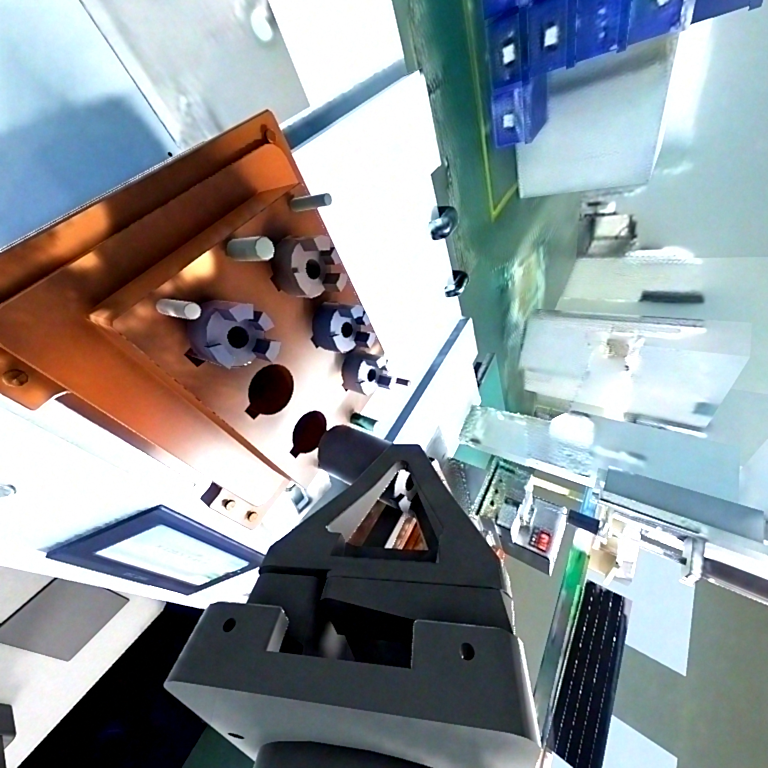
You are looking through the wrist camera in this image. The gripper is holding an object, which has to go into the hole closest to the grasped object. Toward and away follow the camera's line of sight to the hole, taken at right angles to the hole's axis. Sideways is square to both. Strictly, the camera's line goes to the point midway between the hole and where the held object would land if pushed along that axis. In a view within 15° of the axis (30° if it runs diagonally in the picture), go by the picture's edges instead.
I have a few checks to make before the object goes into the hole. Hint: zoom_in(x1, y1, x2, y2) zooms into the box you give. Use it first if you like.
zoom_in(180, 270, 440, 530)
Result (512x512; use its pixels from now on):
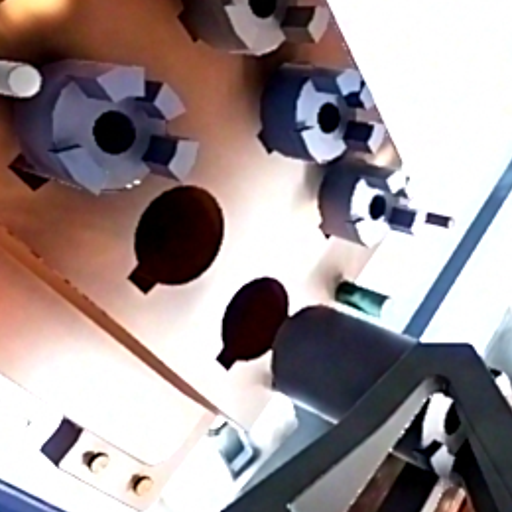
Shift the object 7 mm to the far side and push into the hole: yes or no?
Yes. It's already straight, so go ahead.
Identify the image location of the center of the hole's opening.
x=253, y=324
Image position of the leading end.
x=305, y=349
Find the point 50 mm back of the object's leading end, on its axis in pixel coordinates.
x=449, y=412
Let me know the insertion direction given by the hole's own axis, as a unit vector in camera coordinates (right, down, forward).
[-0.79, -0.20, 0.58]
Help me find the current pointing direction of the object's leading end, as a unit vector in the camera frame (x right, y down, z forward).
[-0.79, -0.20, 0.58]
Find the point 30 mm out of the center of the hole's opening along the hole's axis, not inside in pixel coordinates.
x=319, y=353
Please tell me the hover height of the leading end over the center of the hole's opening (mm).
30 mm
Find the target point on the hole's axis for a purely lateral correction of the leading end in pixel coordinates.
x=319, y=354
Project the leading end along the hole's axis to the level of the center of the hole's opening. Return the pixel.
x=238, y=318
